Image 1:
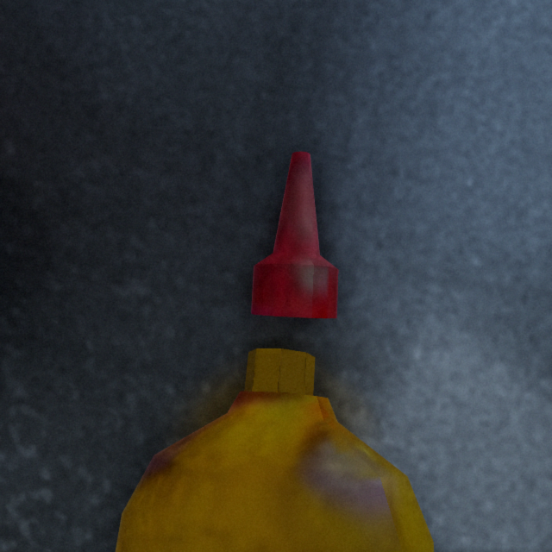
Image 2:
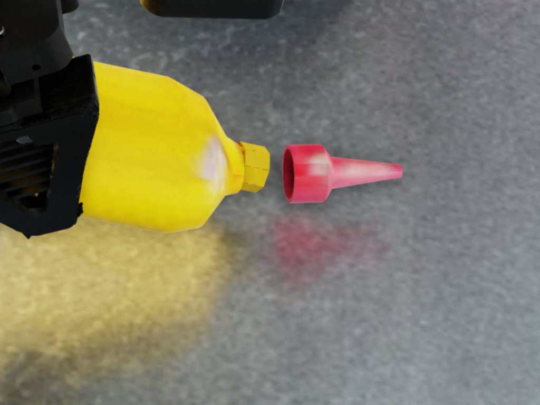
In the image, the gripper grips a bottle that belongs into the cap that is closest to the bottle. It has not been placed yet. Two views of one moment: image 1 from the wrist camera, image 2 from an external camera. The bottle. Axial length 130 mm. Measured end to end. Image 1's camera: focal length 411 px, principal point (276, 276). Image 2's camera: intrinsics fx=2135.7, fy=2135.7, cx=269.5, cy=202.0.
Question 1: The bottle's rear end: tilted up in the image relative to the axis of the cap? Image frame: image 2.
Yes
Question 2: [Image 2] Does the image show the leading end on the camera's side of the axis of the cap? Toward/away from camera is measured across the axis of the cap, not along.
No
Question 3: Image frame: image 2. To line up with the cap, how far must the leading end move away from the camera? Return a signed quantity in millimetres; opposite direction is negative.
-2
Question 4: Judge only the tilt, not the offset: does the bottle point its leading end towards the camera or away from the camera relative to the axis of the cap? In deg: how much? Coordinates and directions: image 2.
13° away
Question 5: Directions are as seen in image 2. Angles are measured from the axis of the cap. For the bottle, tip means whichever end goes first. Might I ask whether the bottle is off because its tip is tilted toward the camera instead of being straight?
No
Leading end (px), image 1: (281, 354)
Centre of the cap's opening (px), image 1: (293, 315)
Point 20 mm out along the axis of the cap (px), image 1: (288, 402)
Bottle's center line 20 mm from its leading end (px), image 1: (274, 448)
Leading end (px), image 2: (260, 169)
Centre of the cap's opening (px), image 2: (289, 174)
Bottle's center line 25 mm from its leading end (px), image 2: (190, 155)
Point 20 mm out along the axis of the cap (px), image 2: (229, 175)
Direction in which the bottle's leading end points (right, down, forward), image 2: [0.90, 0.18, 0.40]
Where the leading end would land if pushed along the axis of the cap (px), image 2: (288, 169)
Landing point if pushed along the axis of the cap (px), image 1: (284, 314)
